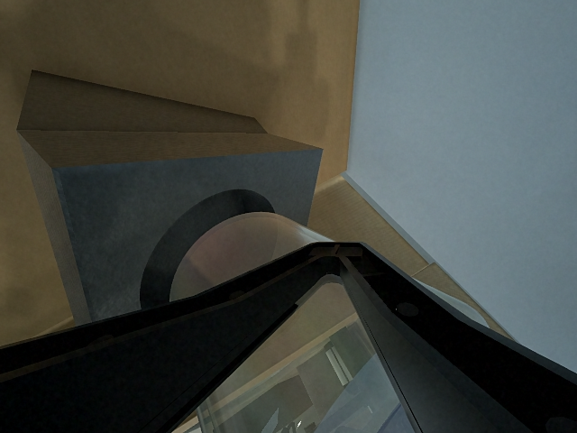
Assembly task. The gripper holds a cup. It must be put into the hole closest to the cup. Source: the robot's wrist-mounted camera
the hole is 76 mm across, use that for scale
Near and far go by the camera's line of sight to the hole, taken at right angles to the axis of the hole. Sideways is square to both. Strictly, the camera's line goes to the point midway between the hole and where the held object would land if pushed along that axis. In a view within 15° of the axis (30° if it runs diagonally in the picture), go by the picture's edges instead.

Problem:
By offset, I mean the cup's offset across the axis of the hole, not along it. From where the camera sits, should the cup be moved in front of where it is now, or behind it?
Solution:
in front

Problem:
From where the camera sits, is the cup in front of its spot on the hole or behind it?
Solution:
behind

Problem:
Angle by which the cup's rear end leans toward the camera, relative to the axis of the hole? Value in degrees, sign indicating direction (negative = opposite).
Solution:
25

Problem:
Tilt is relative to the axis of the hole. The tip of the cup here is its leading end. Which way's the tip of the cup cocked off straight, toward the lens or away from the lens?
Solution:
Away

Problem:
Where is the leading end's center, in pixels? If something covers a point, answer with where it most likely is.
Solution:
[254, 287]

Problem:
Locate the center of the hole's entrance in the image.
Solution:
[224, 263]

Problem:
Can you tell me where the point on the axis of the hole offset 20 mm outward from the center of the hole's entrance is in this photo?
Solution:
[252, 285]

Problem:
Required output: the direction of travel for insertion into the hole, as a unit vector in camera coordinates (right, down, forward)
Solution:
[-0.76, -0.38, 0.53]

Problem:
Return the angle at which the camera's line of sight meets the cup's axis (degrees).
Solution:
36°

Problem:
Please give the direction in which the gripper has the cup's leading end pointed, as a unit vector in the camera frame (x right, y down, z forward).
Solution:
[-0.51, -0.20, 0.84]

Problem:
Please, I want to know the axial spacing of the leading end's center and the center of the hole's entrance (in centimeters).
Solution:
1.81 cm

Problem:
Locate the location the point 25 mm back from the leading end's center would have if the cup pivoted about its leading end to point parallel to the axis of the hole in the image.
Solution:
[296, 319]

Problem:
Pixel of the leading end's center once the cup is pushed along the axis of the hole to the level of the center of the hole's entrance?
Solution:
[229, 268]
